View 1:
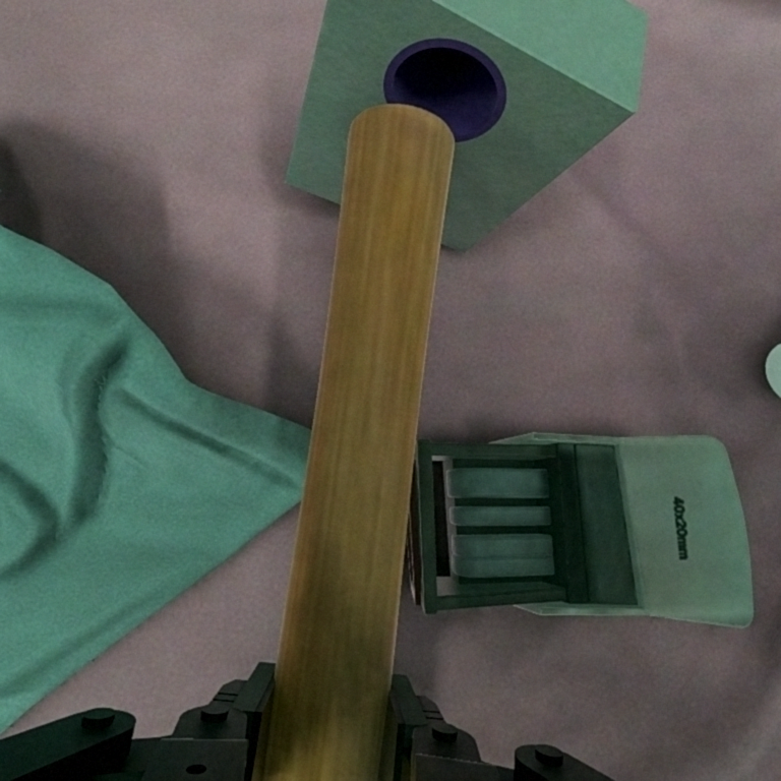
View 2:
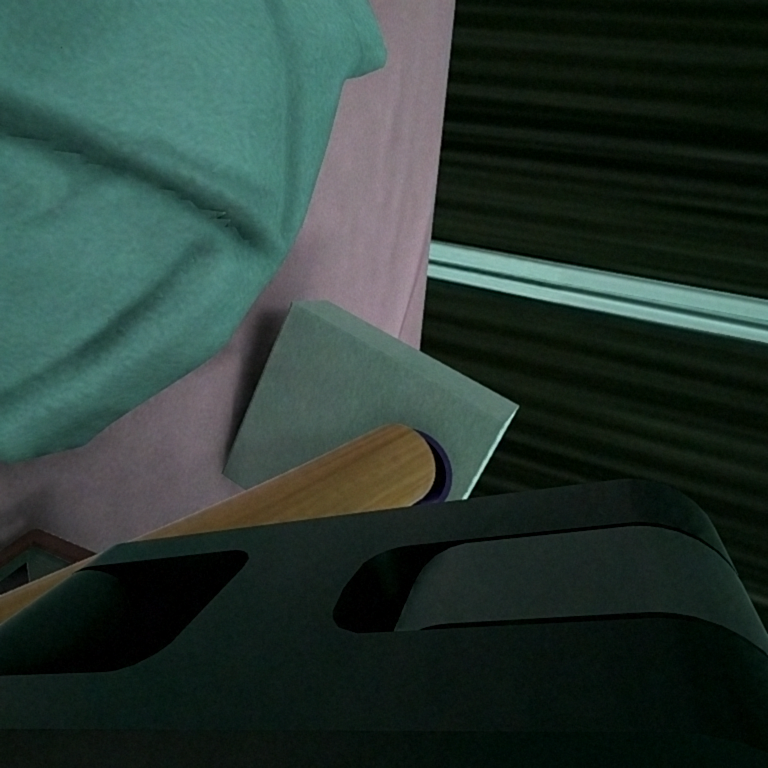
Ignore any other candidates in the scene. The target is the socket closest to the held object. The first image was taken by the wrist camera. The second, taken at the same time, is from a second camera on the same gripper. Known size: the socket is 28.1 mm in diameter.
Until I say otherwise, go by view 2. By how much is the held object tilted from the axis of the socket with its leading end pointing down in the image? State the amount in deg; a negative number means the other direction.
-3

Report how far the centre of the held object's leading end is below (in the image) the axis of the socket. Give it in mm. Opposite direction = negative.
-8.1

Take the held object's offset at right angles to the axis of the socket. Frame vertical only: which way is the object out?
Toward the top

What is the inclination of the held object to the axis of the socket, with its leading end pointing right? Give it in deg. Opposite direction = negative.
+11

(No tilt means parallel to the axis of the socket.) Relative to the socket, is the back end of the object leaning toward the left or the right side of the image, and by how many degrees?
Toward the left side, 11 degrees

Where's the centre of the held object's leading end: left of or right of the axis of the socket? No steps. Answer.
right

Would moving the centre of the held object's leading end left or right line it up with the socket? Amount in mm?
2.2 mm left
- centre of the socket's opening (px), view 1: [443, 96]
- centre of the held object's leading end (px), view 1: [402, 133]
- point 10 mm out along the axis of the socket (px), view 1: [437, 129]
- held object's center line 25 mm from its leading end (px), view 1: [390, 229]
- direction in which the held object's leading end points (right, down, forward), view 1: [0.13, -0.99, 0.02]
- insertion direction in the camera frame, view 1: [0.20, -0.96, 0.20]
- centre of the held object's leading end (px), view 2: [400, 461]
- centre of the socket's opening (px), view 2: [407, 472]
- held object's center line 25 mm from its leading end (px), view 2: [359, 486]
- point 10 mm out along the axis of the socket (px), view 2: [398, 480]
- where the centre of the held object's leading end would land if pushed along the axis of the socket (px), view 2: [413, 451]
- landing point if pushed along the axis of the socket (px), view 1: [413, 87]

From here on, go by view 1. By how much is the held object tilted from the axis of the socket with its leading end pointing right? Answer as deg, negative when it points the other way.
-5

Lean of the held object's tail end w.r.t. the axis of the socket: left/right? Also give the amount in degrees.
5 degrees right

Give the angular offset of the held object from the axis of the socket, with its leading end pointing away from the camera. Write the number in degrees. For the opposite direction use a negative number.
-10

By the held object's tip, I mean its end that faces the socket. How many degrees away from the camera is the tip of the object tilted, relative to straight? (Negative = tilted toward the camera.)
-10°
